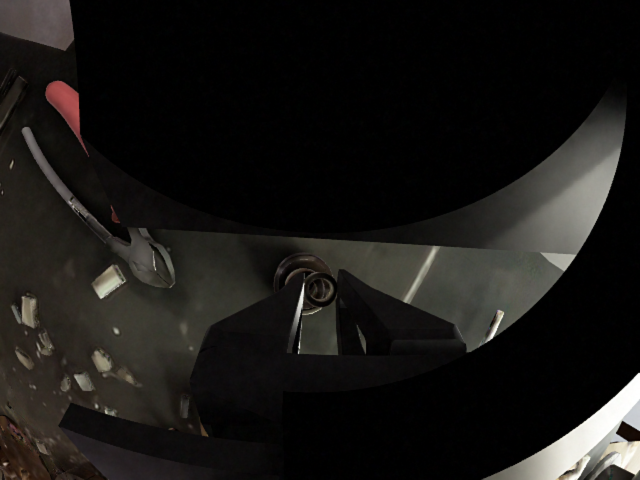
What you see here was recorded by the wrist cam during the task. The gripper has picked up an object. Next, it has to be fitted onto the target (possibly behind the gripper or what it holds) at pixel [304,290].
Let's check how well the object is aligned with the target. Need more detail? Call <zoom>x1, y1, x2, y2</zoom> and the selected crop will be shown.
<zoom>280, 230, 410, 360</zoom>
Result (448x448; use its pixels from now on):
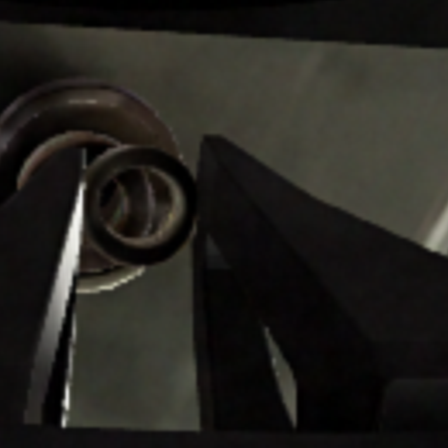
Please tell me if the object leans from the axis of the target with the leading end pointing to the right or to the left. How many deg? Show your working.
Leading end at [135, 202]
10 mm back along its center line: [140, 206]
If it were straight, that would be at [144, 219]
The difference has a component of 3.9 px to the left
At about 7.87 px/mm, that's 3.9 / 7.87 = 0.5 mm
Its tail end leans asin(0.5 / 10) = 3° that way, so its leading end points to the right
=> right, 3°
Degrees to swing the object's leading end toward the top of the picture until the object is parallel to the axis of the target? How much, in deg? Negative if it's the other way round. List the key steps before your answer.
Leading end at [135, 202]
10 mm back along its center line: [140, 206]
If it were straight, that would be at [144, 219]
The difference has a component of 12.7 px toward the top of the picture
At about 7.69 px/mm, that's 12.7 / 7.69 = 1.7 mm
Its tail end leans asin(1.7 / 10) = 10° that way, so its leading end points toward the bottom of the picture
=> 10
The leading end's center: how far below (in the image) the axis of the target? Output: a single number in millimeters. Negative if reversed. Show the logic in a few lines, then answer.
Leading end at [135, 202], target at [85, 207]
Gap along the axis ≈ 2.2 mm
Pushed straight on, it lands at [133, 199]
Its miss has a component of 7.0 px toward the top of the picture
Scale that way ≈ 7.11 px/mm
Offset = 7.0 / 7.11 = 1.0 mm
=> -1.0
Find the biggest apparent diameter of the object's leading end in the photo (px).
118 px
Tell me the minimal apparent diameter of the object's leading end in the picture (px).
116 px
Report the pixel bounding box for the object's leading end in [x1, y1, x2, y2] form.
[76, 144, 194, 261]
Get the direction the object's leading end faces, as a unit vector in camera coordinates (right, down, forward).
[-0.06, 0.10, 0.99]
